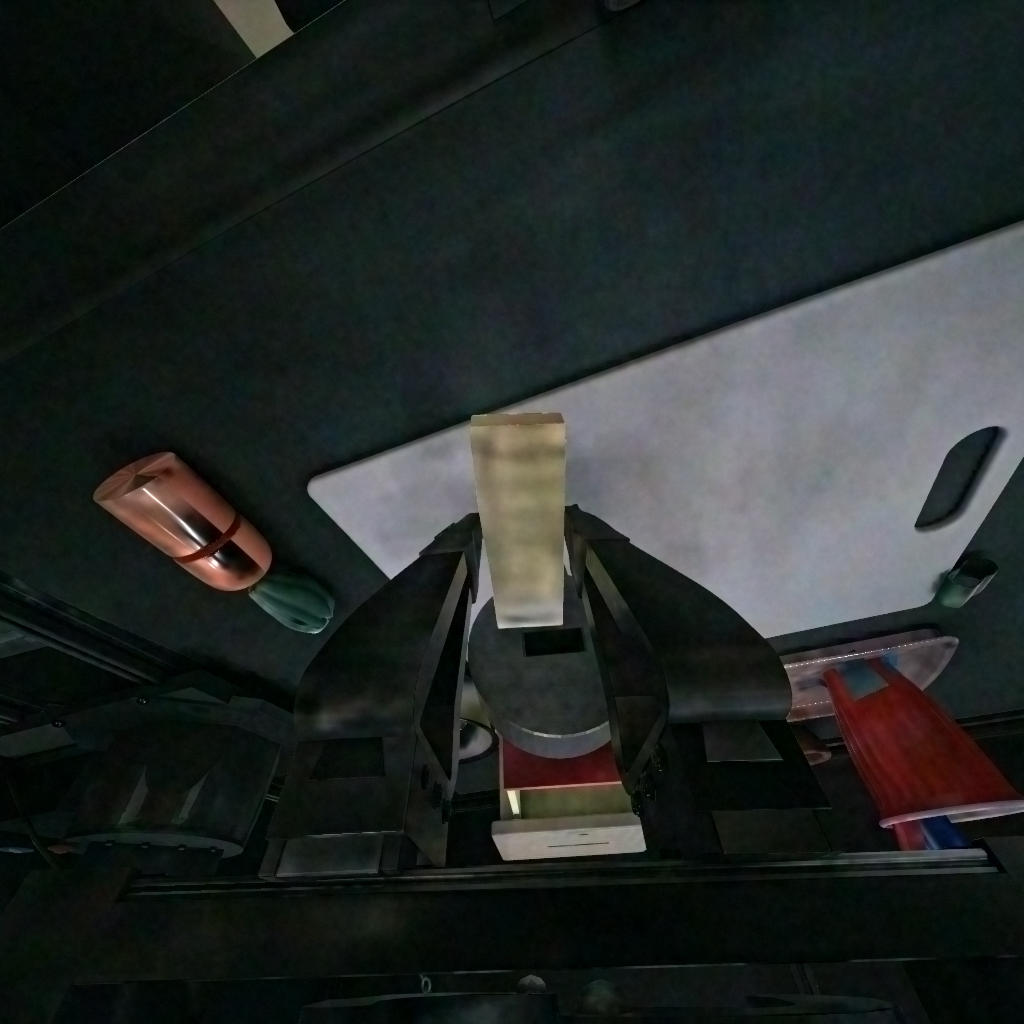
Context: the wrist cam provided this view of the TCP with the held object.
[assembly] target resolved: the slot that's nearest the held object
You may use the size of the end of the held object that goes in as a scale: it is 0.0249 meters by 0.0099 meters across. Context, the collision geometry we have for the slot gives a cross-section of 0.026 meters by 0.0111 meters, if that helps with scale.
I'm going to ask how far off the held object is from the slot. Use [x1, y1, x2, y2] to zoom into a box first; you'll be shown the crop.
[340, 340, 710, 710]
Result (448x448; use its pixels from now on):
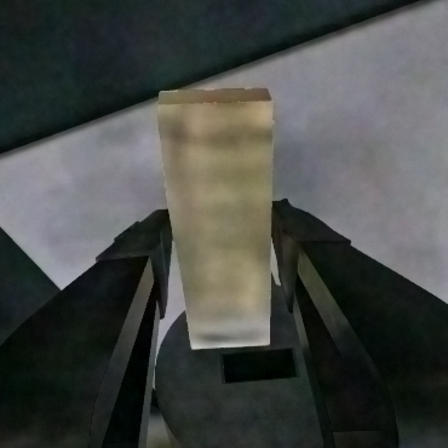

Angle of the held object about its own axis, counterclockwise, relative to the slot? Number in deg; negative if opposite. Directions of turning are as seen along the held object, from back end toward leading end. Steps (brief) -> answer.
Across its leading end, its midline runs from [191, 338] to [268, 334]
Matched to the slot, that would run from [191, 339] to [268, 333]
So it's rolled about 2° clockwise
=> -2

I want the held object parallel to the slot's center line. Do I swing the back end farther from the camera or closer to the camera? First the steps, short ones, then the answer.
Leading end at [229, 336]
50 mm back along its center line: [221, 200]
If it were straight, that would be at [221, 224]
The difference has a component of 26.1 px farther from the camera
At about 2.66 px/mm, that's 26.1 / 2.66 = 9.8 mm
Its back end leans asin(9.8 / 50) = 11° that way, so its leading end points closer to the camera
=> Closer

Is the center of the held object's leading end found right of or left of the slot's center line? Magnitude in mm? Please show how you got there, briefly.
Leading end at [229, 336], slot at [258, 365]
Gap along the axis ≈ 28.1 mm
Pushed straight in, it lands at [232, 379]
Its miss has a component of 26.4 px left
Scale that way ≈ 2.77 px/mm
Offset = 26.4 / 2.77 = 9.5 mm
=> Left, 9.5 mm

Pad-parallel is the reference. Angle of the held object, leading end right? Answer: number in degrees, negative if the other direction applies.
1

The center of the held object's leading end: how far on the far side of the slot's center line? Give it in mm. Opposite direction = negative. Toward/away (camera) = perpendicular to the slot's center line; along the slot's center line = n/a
-5.6

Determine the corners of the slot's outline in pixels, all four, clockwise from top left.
[222, 354], [291, 348], [297, 376], [224, 382]

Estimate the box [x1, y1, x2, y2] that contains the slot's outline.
[222, 348, 297, 382]

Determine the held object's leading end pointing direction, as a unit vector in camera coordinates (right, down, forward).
[0.07, 0.86, 0.51]

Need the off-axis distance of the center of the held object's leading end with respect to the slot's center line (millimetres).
11.1 mm
